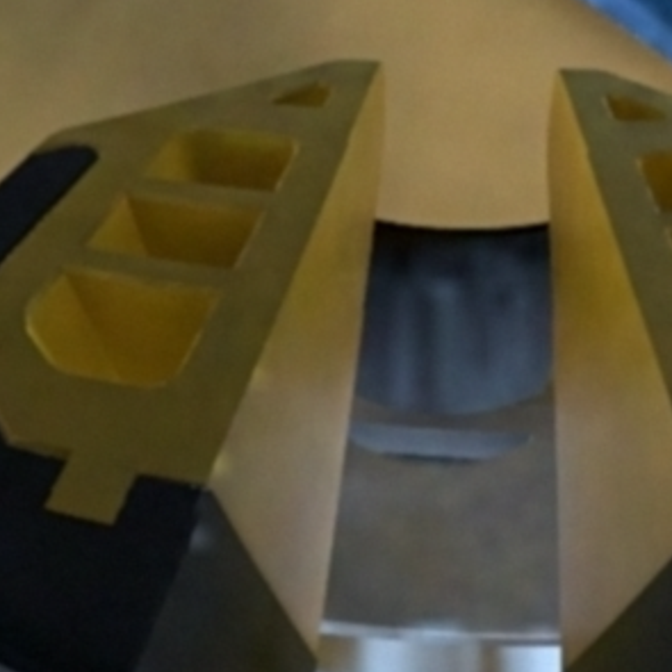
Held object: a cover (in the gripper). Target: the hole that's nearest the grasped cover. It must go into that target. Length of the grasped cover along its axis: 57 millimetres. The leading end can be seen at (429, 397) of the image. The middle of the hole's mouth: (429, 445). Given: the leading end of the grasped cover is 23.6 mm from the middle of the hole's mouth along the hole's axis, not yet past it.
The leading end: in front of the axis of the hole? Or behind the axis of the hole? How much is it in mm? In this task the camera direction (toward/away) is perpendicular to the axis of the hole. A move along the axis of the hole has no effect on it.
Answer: behind, 2.1 mm

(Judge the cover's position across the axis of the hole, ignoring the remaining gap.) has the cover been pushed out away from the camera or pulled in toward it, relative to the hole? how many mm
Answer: pushed out away from the camera, 2.1 mm

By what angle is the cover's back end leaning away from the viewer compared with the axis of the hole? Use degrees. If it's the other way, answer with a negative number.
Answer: 1

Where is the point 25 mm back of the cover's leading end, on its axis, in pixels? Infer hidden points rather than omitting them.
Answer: (433, 339)

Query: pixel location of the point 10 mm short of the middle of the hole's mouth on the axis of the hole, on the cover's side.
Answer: (429, 431)

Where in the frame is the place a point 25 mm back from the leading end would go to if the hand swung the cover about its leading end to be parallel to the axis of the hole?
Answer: (432, 342)

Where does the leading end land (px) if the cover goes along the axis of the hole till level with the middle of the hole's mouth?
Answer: (428, 435)
